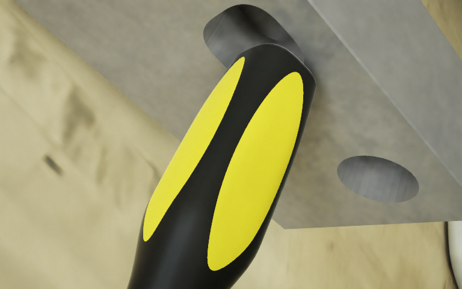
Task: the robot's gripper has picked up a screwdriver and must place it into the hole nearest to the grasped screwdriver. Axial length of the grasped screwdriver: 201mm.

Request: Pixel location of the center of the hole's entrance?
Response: (252, 49)

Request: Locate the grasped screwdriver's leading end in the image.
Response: (278, 66)

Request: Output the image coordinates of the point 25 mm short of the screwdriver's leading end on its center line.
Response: (244, 136)

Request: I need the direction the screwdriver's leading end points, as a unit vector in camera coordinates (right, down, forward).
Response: [0.40, -0.82, 0.41]

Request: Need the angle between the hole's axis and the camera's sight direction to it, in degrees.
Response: 48

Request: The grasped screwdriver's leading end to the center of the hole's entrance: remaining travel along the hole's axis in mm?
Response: 2 mm

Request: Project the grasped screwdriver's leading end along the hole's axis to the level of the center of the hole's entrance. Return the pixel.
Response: (280, 62)

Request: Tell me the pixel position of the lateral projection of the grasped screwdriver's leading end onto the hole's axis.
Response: (249, 53)

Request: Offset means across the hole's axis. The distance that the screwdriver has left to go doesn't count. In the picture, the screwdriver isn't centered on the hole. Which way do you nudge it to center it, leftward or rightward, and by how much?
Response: Leftward, 9 mm

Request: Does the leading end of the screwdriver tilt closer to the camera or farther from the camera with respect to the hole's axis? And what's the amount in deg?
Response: 6 degrees closer

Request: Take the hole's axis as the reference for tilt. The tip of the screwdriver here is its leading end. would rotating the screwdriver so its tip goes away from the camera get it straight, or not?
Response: yes
